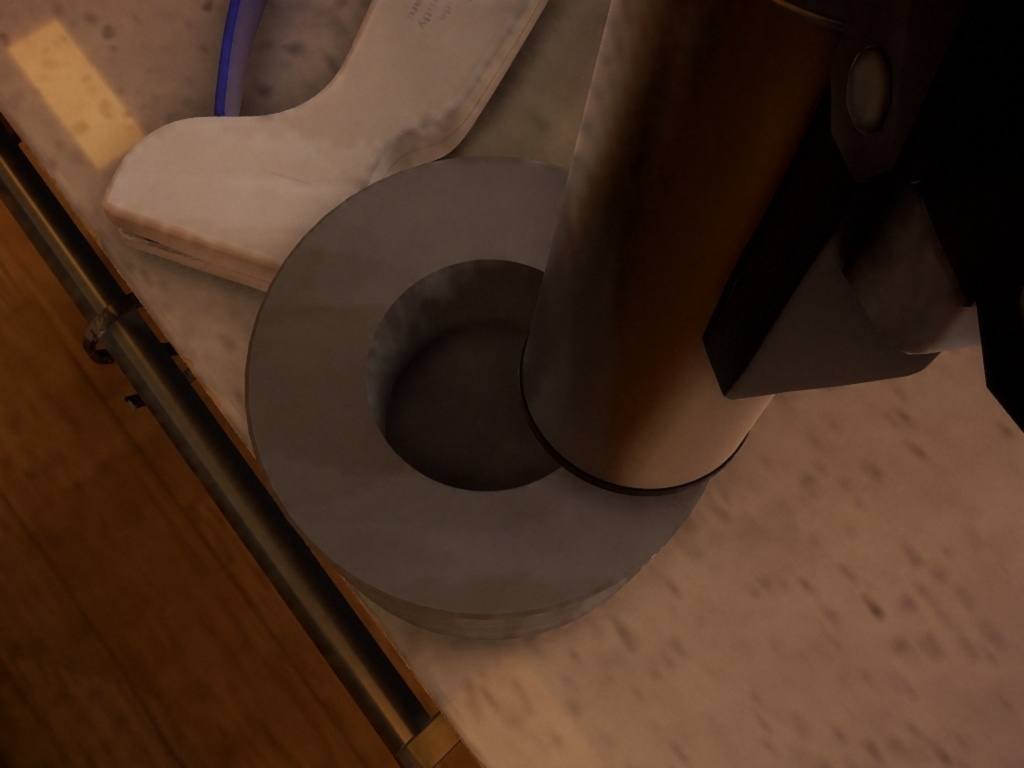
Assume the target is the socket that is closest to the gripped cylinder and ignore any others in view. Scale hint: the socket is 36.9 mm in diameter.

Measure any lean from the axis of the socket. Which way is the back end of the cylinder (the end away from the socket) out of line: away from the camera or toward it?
Away from the camera
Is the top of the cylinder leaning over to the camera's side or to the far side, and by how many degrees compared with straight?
To the far side, 12 degrees.
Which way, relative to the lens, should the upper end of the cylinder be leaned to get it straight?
Toward the lens
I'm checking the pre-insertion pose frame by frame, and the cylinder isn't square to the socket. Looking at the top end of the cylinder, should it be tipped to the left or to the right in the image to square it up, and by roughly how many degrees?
To the left, about 3°
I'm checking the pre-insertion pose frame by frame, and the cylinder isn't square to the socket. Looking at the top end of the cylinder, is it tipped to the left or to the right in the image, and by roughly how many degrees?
To the right, about 3°
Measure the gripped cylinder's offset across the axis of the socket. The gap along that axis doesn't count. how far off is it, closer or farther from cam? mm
closer, 2.3 mm
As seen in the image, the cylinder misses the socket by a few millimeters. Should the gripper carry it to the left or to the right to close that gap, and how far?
To the left, 21.4 mm
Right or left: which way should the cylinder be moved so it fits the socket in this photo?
left
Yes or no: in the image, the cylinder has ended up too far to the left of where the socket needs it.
No
